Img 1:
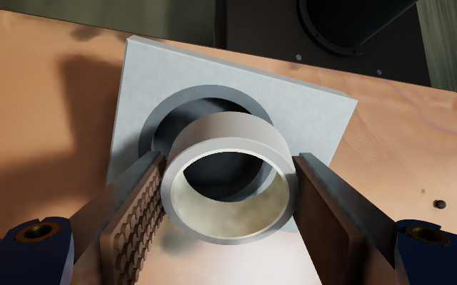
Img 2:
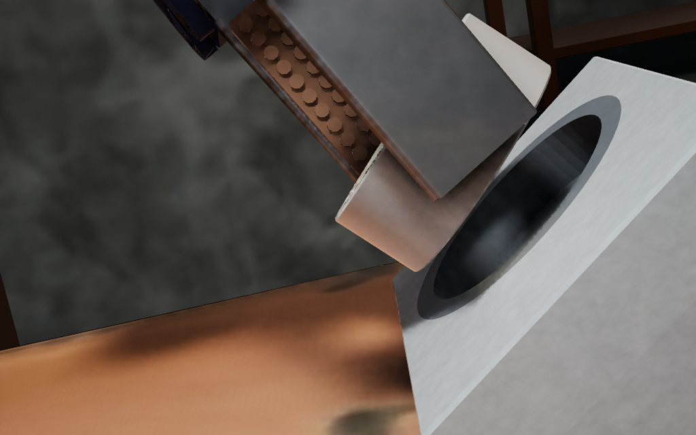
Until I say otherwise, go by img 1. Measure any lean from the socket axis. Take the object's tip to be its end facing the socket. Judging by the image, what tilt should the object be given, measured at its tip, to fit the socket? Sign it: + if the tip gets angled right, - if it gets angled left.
-8°

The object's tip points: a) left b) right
b

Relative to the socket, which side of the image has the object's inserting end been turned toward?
Right

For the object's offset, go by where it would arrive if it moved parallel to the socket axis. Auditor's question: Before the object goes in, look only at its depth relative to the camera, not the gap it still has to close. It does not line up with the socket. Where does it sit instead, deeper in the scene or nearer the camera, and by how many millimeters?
Deeper in the scene, 1.8 mm

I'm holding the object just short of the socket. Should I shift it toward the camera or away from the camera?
I should shift it toward the camera.

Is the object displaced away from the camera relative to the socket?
Yes

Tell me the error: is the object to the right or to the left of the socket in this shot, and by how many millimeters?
To the right, 6.6 millimeters

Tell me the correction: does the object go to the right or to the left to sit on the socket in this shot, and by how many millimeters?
To the left, 6.6 millimeters

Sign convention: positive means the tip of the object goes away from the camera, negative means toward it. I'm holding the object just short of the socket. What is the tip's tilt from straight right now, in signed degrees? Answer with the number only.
-5

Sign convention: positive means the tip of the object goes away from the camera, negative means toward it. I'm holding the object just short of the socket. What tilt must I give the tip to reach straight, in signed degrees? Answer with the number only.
5

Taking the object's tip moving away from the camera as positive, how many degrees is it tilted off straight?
-5°
